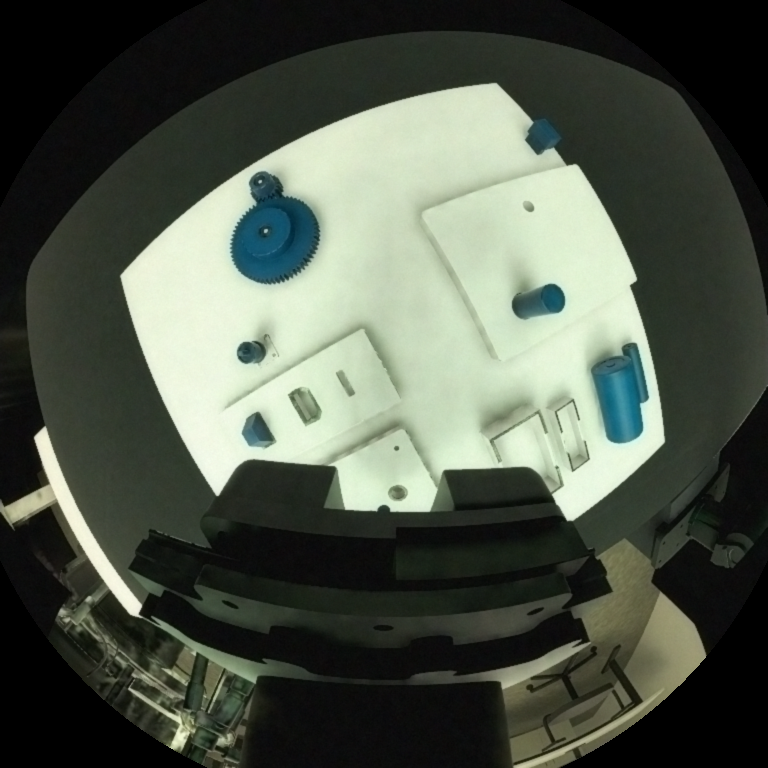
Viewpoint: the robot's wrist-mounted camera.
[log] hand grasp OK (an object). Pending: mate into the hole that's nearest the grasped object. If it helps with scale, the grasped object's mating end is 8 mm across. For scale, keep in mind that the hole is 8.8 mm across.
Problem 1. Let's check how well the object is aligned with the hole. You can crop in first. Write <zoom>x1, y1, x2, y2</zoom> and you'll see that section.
<zoom>320, 420, 420, 520</zoom>
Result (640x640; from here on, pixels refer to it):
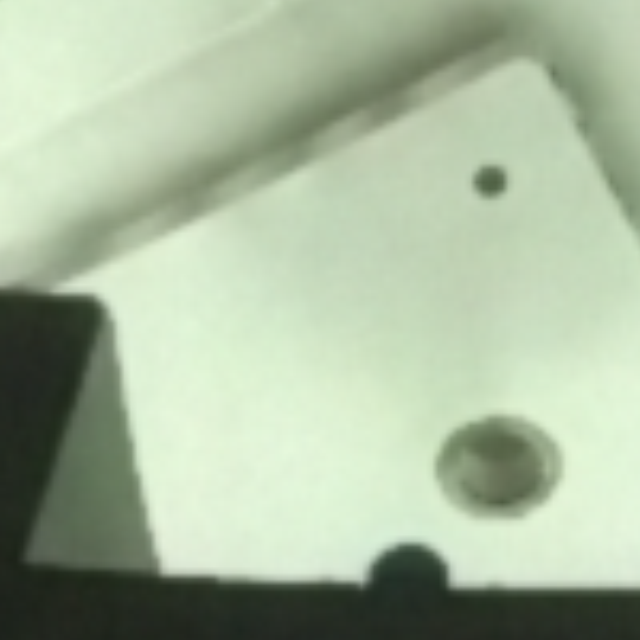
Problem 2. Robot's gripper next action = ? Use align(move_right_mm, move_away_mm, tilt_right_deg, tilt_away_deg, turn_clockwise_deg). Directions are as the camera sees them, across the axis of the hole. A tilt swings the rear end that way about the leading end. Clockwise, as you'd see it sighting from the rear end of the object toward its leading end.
align(9.9, -2.2, 0, 8, 0)
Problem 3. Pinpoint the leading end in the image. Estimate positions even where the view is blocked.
x=408, y=578
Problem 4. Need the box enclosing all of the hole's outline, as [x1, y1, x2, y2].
[458, 431, 543, 504]
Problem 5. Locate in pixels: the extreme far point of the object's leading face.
x=411, y=615
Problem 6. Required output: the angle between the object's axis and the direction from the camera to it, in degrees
24°
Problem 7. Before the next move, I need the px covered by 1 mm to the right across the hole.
9.6
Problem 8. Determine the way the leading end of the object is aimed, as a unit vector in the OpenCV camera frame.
[0.00, 0.02, 1.00]
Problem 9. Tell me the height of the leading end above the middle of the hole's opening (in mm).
17.4 mm
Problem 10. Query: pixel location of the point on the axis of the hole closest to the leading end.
x=510, y=553
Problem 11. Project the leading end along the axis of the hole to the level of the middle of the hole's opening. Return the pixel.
x=407, y=492
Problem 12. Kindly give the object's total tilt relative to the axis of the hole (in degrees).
8°
